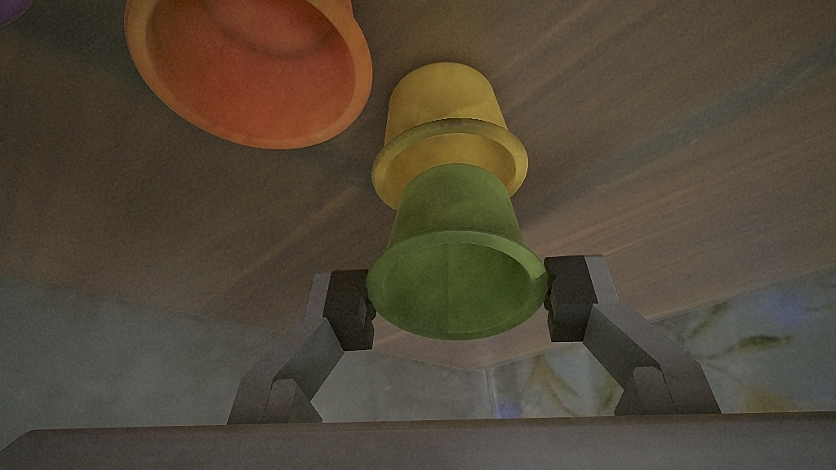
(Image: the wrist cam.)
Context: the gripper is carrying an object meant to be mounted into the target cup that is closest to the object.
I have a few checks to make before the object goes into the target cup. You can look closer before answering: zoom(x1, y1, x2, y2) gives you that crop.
zoom(280, 60, 650, 430)
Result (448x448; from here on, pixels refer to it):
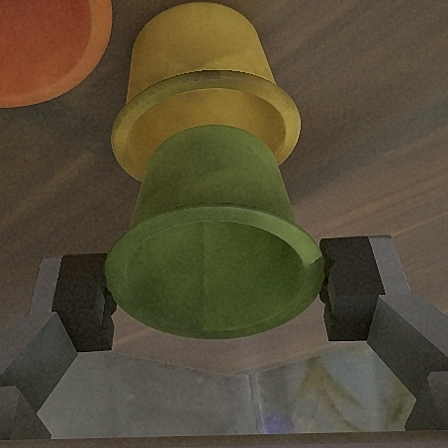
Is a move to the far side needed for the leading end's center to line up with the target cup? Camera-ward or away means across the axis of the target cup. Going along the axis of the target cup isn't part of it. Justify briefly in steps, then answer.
Leading end at (211, 175), target cup at (205, 145)
Gap along the axis ≈ 13.3 mm
Pushed straight in, it lands at (206, 137)
Its miss has a component of 7.5 px to the near side
Scale that way ≈ 2.1 px/mm
Offset = 7.5 / 2.1 = 3.6 mm
Answer: Yes
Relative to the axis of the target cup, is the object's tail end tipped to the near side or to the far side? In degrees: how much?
14 degrees to the near side
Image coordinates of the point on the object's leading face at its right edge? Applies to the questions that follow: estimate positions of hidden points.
(278, 170)
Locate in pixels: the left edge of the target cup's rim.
(127, 155)
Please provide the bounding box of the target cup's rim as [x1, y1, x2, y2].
[127, 89, 285, 188]
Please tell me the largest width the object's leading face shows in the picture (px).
133
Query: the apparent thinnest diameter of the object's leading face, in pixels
98
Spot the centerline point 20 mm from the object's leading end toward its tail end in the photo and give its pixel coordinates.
(212, 228)
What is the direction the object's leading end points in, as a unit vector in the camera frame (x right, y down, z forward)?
[0.04, -0.71, 0.70]
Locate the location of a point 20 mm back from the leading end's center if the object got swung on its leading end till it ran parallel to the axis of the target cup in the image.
(218, 239)
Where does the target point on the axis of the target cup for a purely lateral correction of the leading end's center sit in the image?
(210, 182)
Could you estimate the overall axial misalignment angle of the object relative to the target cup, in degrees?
15
